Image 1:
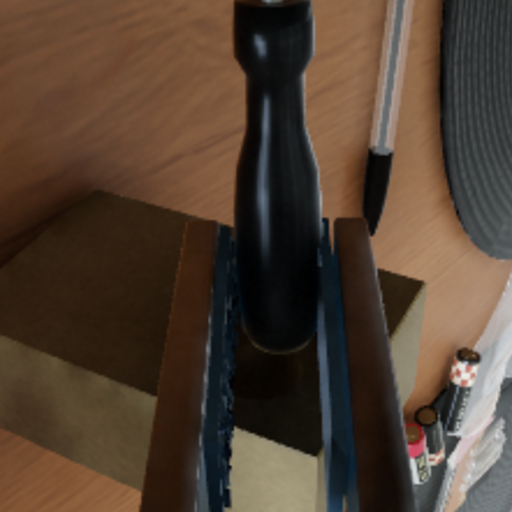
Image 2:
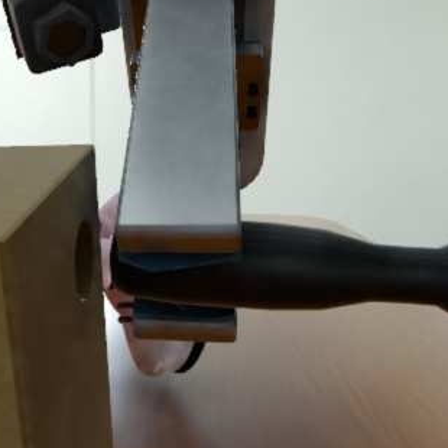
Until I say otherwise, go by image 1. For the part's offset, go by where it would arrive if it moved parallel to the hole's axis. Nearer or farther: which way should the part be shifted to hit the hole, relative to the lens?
Nearer
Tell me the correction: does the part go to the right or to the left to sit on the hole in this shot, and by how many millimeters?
To the left, 4.1 millimeters
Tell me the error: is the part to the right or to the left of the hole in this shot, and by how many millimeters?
To the right, 4.1 millimeters
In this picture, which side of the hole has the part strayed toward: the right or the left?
It has strayed toward the right.
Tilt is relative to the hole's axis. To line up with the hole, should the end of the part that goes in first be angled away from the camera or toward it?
away
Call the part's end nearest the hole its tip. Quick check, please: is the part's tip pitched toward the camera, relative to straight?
Yes
